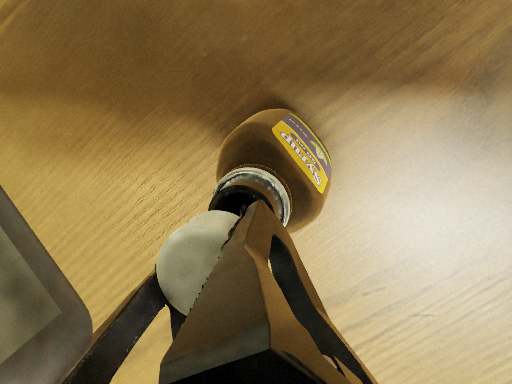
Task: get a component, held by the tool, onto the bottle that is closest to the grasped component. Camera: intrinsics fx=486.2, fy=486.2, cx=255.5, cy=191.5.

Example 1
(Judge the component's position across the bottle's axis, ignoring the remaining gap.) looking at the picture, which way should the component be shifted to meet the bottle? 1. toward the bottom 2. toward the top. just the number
2
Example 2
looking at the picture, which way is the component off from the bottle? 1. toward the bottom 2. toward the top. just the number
1
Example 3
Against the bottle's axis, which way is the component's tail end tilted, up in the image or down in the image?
Up
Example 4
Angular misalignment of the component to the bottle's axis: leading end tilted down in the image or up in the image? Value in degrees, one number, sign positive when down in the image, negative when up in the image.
+4
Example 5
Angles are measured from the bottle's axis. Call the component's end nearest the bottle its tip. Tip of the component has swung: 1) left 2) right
2
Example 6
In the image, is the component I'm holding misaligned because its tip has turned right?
Yes
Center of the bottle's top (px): [240, 219]
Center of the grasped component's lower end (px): [220, 256]
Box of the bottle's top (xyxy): [207, 185, 275, 251]
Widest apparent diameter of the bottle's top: 71 px
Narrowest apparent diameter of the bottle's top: 64 px
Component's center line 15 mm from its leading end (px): [201, 275]
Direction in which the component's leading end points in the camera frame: [0.29, -0.23, 0.93]
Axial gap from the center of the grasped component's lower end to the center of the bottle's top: 19.7 mm
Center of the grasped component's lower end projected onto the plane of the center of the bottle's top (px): [238, 232]
